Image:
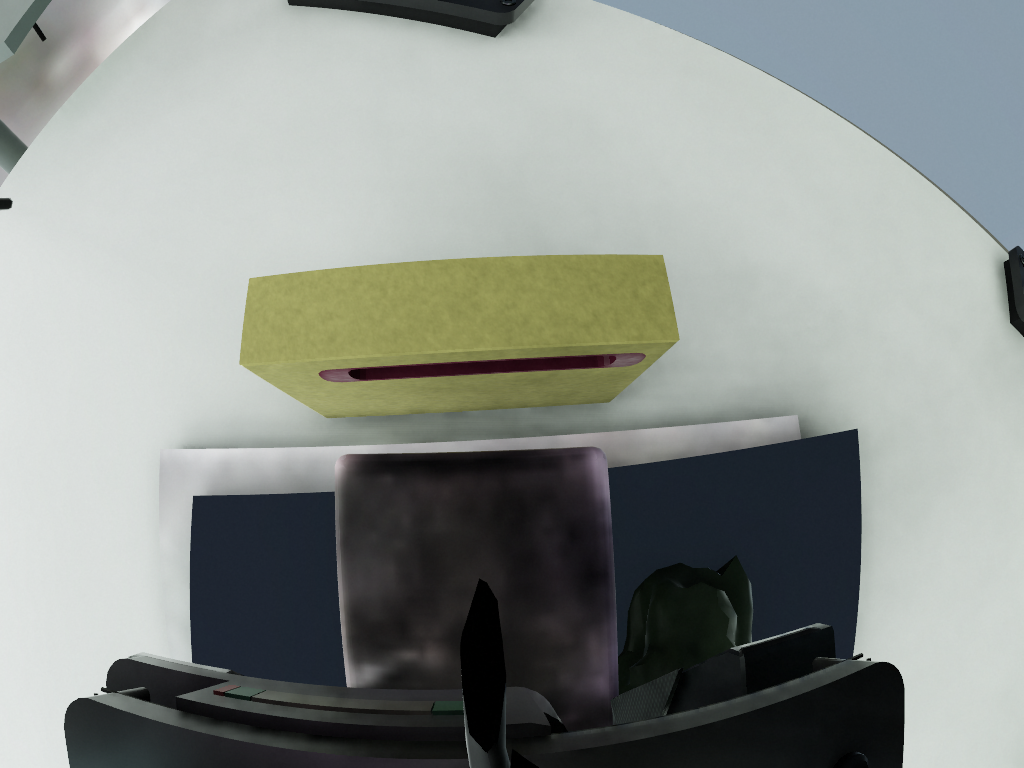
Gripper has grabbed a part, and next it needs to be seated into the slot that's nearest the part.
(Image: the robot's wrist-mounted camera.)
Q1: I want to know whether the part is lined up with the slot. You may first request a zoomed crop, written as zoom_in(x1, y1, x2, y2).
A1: zoom_in(230, 180, 790, 740)
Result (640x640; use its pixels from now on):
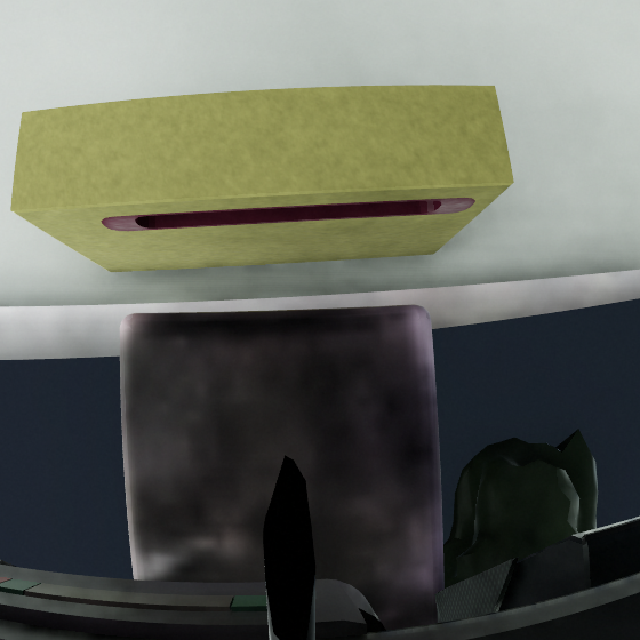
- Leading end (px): x=274, y=310
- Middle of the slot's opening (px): x=288, y=214
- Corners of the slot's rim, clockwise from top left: x=130, y=217, x=445, y=199, x=434, y=213, x=142, y=229
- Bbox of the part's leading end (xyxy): [120, 301, 427, 315]
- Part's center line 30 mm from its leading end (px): x=279, y=435
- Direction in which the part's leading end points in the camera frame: [-0.05, -0.97, 0.25]
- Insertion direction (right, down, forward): [-0.07, -0.97, 0.25]
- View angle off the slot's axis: 74°

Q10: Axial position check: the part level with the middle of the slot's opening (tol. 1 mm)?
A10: No
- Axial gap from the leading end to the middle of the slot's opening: 2.38 cm
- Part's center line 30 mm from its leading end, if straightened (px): x=282, y=435
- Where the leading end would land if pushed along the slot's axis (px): x=269, y=215

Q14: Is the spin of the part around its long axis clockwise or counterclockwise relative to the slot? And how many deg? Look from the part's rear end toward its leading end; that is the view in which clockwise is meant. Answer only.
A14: Clockwise, 2°

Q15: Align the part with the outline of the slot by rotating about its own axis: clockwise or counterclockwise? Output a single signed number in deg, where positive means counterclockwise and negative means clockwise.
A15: 2

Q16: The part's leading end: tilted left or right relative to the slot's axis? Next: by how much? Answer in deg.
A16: Right, 1°

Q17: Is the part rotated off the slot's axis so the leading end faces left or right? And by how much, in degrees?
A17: Right, 1°

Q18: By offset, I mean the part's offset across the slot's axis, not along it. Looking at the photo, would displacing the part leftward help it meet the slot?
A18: No

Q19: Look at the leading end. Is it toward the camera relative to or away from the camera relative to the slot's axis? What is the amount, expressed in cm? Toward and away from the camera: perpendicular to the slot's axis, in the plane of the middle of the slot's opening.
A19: Toward, 0.02 cm

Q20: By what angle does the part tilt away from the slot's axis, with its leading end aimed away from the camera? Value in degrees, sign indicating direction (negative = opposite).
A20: 0
